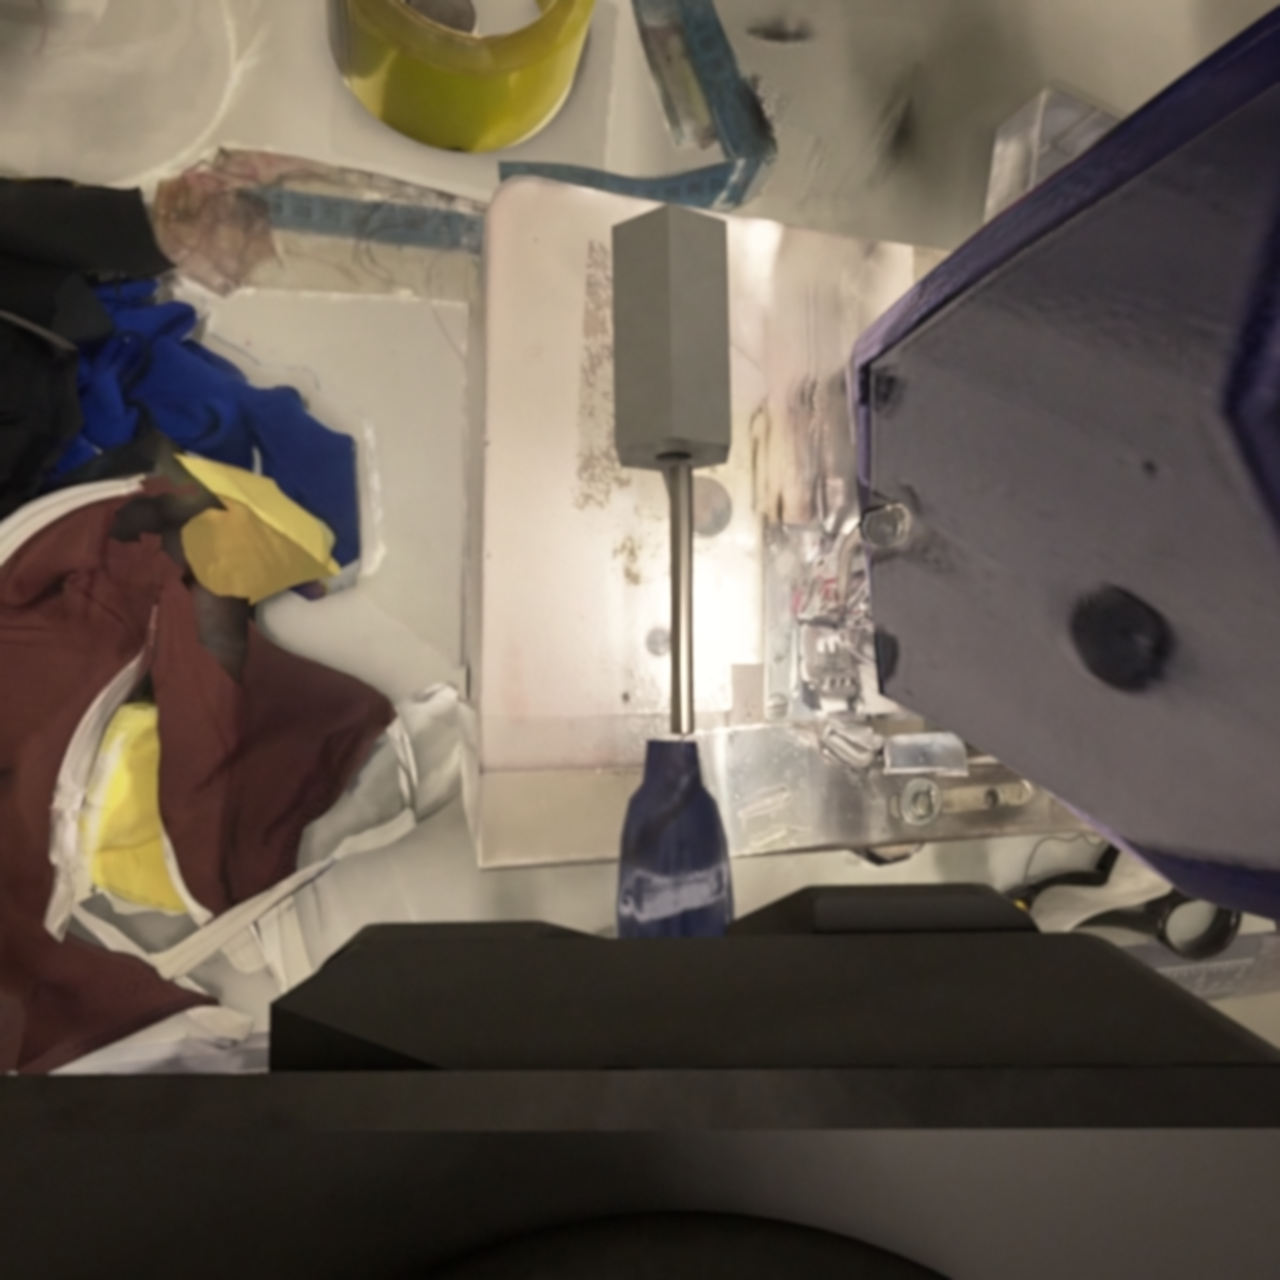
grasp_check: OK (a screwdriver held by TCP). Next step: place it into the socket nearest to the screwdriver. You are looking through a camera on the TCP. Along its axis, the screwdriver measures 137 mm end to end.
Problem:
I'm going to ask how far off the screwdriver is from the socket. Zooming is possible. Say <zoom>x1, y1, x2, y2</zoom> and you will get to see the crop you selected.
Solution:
<zoom>580, 400, 780, 600</zoom>
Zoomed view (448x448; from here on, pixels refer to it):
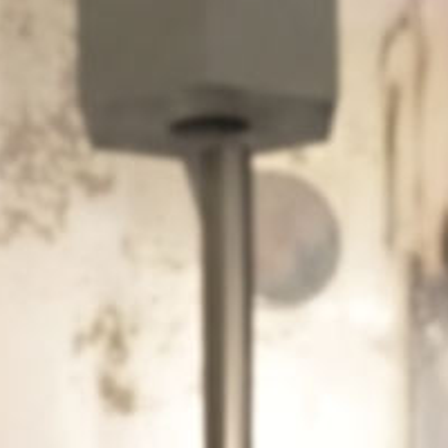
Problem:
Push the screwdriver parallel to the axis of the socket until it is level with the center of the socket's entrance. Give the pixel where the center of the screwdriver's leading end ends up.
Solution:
x=226, y=132
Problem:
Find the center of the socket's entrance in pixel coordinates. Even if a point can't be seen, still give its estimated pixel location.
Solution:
x=209, y=127
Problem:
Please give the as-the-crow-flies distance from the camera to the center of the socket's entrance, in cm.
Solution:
15.6 cm
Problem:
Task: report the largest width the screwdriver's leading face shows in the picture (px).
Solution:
54
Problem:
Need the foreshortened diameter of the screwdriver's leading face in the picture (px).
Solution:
17
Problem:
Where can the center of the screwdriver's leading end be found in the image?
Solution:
x=226, y=148
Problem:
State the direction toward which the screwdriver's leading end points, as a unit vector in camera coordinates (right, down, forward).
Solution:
[-0.01, -0.99, 0.10]
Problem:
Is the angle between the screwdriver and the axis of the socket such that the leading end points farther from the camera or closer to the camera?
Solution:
farther
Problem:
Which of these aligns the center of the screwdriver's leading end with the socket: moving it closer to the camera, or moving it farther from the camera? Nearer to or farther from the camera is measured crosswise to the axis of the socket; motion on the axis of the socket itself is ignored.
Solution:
closer
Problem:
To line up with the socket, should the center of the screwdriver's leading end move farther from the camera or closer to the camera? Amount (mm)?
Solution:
1.9 mm closer
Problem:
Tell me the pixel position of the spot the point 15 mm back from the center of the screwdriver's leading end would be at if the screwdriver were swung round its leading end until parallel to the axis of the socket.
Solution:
x=229, y=319
